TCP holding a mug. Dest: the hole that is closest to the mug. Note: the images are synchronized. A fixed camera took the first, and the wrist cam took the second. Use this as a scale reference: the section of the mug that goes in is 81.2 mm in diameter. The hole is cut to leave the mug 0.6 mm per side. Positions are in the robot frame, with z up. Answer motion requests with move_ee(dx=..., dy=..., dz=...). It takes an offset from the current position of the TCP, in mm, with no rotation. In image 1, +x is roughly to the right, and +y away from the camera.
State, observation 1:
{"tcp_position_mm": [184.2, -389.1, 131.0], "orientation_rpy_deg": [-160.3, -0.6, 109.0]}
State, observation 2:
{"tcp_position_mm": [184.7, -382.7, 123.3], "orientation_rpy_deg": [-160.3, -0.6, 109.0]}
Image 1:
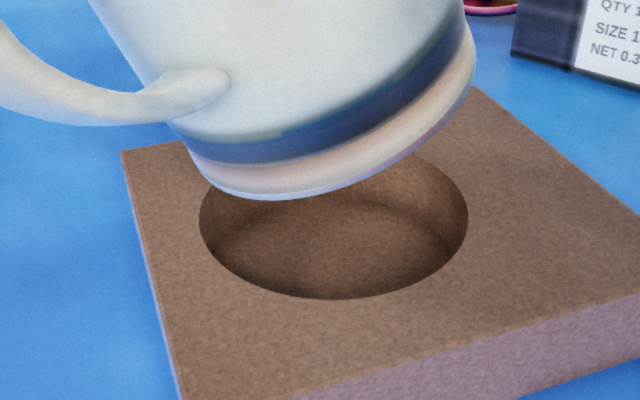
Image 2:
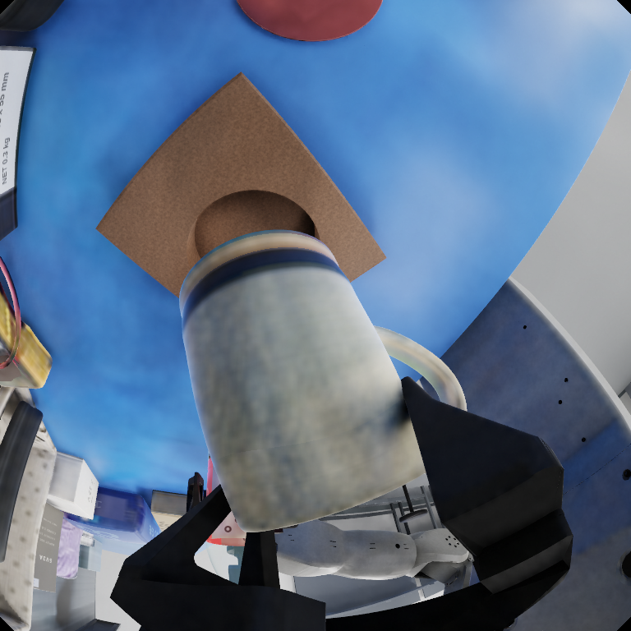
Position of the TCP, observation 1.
[184.2, -389.1, 131.0]
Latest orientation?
[-160.3, -0.6, 109.0]
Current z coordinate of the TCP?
123.3
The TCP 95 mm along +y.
move_ee(dx=0.0, dy=95.0, dz=0.0)
